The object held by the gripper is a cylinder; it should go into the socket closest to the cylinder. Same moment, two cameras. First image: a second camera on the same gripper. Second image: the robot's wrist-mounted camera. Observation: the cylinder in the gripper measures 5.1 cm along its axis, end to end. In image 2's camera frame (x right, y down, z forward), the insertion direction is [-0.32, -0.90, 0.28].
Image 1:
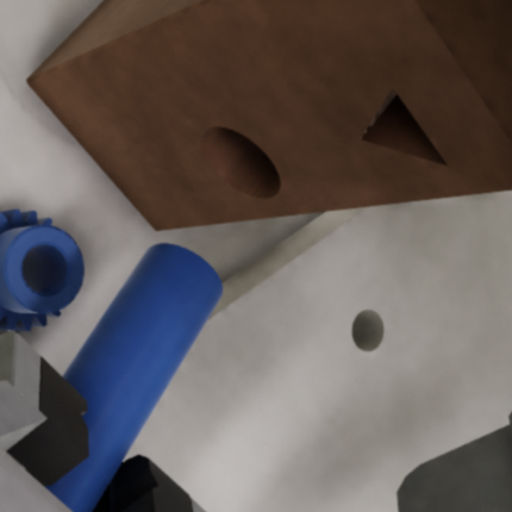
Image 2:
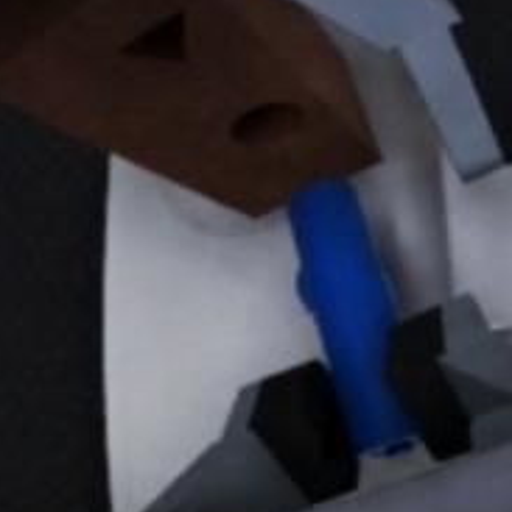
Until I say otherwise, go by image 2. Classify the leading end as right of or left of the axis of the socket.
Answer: right

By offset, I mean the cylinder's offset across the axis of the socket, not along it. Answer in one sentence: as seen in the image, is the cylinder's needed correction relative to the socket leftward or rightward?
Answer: Its needed correction is leftward.

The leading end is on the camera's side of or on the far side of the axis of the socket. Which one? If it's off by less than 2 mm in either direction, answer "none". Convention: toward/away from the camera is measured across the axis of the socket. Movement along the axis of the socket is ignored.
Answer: none

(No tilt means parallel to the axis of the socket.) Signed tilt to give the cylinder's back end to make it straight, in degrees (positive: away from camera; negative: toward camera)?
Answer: +11°

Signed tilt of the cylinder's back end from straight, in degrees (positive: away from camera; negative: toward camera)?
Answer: -11°

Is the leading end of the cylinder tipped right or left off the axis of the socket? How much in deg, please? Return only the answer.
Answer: right, 1°
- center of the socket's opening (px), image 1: [239, 163]
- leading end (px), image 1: [184, 271]
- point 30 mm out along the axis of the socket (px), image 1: [130, 293]
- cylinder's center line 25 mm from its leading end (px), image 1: [109, 389]
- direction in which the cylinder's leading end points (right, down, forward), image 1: [0.47, -0.74, 0.48]
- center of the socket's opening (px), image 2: [268, 124]
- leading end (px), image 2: [321, 199]
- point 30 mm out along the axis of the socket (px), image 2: [308, 256]
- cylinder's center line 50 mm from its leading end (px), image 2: [398, 447]
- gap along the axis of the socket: 1.97 cm
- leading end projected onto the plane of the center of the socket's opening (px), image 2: [294, 115]
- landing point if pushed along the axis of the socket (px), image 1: [253, 188]
